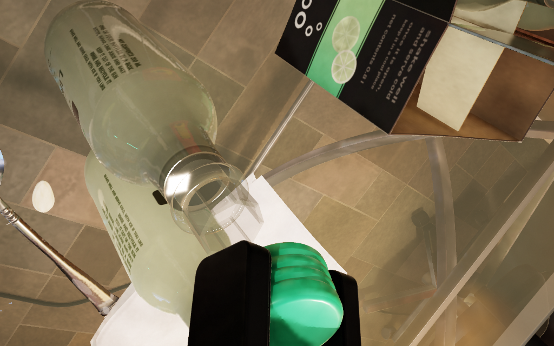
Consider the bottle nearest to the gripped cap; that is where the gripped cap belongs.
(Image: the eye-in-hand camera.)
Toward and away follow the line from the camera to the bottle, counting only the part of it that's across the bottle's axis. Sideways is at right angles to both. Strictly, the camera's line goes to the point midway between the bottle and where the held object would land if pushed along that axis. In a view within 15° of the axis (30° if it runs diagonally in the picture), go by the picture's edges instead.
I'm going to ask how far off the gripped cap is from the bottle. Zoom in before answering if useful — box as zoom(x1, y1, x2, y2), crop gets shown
zoom(140, 136, 350, 346)
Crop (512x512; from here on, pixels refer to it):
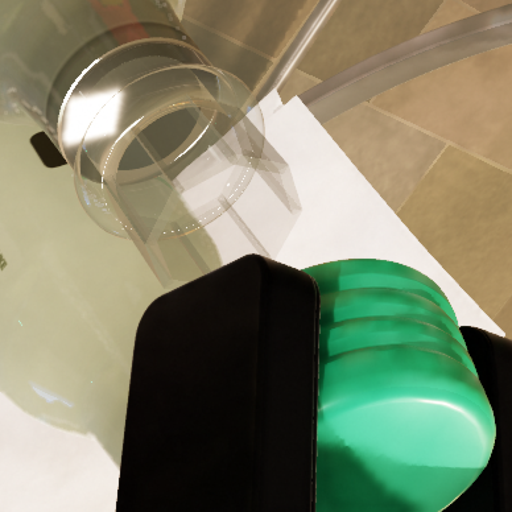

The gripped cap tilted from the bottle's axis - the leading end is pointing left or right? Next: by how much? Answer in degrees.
Right, 16 deg

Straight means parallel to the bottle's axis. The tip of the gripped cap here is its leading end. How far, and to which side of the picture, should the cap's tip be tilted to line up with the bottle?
16° to the left

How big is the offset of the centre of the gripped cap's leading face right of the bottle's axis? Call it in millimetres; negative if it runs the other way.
+1.7

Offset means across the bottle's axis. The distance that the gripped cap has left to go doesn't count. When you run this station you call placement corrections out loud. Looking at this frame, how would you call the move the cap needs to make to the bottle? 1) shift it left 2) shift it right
1

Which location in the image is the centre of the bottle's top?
(226, 226)

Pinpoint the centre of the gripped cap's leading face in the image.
(332, 340)

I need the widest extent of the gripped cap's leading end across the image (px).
246 px

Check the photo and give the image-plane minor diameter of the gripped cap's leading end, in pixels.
155 px

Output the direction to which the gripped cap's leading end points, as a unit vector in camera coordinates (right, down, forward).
[-0.23, -0.62, 0.75]

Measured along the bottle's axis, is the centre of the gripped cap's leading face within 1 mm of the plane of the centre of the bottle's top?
No

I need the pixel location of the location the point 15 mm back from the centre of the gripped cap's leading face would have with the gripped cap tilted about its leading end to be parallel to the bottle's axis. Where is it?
(408, 438)

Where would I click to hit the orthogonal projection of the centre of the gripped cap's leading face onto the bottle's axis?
(320, 351)

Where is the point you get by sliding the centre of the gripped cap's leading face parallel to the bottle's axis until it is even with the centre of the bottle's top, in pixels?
(236, 216)
